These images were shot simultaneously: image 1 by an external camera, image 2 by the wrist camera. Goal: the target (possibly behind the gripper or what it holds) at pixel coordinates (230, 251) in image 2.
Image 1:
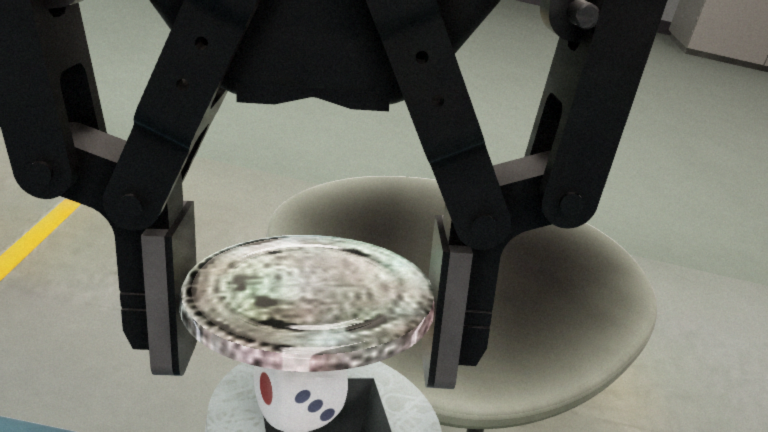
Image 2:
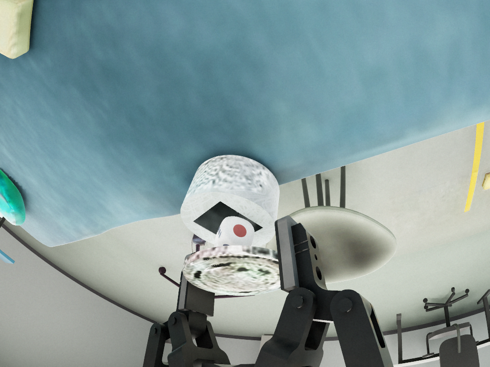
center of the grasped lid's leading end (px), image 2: (239, 272)
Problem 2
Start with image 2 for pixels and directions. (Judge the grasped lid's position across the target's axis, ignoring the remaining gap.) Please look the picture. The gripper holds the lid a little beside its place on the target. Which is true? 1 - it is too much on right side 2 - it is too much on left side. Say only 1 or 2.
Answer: 1
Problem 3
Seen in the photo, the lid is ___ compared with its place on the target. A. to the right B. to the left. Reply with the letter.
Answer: A
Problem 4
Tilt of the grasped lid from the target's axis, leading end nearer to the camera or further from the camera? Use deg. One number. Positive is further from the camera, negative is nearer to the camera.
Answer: 1.4
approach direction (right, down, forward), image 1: [-0.20, 0.87, 0.46]
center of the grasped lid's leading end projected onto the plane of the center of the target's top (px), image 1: (303, 330)
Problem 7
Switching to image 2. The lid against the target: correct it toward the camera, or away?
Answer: toward the camera
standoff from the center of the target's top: 9.0 mm
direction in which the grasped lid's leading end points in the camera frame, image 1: [-0.06, 0.92, 0.38]
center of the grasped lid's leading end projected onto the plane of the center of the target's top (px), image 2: (242, 257)
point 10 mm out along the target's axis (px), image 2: (227, 267)
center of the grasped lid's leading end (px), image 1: (309, 299)
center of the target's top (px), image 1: (305, 352)
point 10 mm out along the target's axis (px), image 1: (312, 318)
